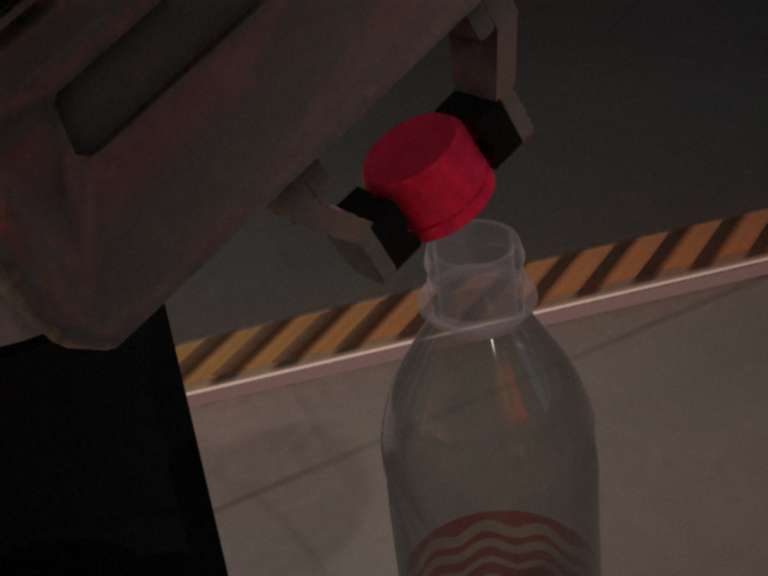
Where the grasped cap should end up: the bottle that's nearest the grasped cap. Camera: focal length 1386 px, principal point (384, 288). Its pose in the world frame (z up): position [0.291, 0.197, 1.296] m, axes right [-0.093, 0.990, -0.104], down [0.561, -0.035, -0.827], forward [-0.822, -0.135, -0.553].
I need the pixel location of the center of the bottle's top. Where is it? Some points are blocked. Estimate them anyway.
(472, 243)

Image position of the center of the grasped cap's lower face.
(442, 201)

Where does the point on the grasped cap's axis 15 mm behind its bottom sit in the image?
(416, 160)

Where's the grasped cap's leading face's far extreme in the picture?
(438, 169)

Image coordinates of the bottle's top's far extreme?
(470, 218)

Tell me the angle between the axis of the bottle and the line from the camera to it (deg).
58 deg

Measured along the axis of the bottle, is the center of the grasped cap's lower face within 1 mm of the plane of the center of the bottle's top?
no

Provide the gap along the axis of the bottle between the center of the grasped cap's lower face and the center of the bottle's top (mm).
11 mm

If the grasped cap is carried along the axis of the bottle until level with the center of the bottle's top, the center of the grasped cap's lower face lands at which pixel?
(445, 237)

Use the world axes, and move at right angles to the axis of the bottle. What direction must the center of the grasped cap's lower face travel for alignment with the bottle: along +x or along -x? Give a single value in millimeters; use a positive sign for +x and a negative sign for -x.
4

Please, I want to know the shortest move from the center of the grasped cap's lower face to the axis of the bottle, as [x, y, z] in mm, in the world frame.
[3.6, 7.4, 0.0]

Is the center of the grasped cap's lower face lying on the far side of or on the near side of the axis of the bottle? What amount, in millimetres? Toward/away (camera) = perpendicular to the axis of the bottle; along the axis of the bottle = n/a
far side, 4 mm

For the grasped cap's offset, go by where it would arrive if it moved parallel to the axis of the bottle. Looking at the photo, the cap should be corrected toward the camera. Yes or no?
Yes

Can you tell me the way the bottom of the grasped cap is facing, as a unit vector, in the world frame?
[-0.12, 0.37, -0.92]

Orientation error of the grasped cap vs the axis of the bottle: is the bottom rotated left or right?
right

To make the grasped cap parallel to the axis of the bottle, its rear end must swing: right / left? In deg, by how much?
right, 22 deg

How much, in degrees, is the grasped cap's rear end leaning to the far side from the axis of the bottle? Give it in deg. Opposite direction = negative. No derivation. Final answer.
-6

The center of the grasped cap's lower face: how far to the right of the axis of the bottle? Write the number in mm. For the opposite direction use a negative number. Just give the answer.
-7

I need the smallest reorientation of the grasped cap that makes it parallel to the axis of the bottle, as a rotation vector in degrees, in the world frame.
[-22, -7, 0]
